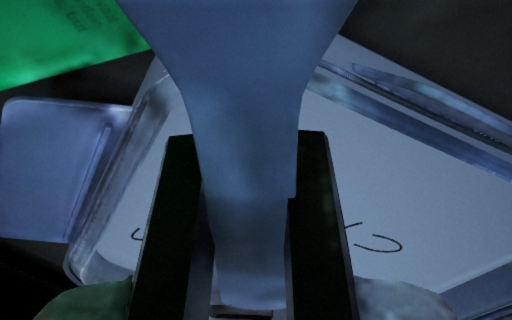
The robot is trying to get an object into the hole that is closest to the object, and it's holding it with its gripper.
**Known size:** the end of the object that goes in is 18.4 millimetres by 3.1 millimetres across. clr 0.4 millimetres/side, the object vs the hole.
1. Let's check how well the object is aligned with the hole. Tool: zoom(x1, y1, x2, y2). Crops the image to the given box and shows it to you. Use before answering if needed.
zoom(180, 160, 340, 320)
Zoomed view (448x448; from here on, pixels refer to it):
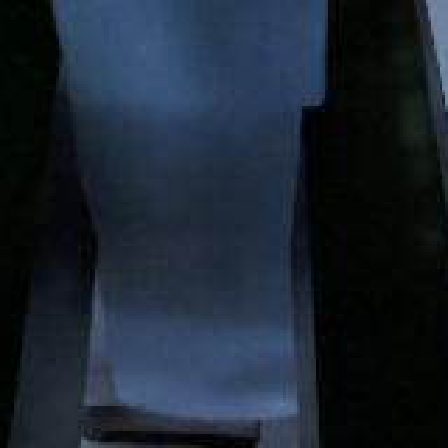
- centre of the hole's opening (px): (170, 425)
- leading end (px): (213, 407)
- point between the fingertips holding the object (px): (190, 41)
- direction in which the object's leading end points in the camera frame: [0.02, 0.47, 0.88]
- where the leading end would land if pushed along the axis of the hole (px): (214, 417)

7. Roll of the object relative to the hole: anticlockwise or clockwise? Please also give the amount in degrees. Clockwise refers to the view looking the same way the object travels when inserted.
1 deg clockwise

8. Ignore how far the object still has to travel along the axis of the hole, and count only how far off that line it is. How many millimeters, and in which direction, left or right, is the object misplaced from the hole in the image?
5 mm, right

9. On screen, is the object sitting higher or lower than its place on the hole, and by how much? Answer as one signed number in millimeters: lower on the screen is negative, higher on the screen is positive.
+1 mm

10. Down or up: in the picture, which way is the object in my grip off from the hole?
up

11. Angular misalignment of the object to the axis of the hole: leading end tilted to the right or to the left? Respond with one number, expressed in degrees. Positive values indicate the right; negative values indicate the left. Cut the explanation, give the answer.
0

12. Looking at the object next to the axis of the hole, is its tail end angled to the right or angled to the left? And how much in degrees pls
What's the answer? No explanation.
0 deg

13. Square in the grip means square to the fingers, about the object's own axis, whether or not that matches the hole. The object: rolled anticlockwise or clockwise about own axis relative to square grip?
clockwise

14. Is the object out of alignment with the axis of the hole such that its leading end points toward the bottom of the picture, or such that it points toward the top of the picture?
down

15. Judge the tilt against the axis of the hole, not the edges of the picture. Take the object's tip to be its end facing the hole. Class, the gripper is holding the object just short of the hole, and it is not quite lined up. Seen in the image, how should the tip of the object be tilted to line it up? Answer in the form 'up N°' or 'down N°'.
up 5°
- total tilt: 5 deg
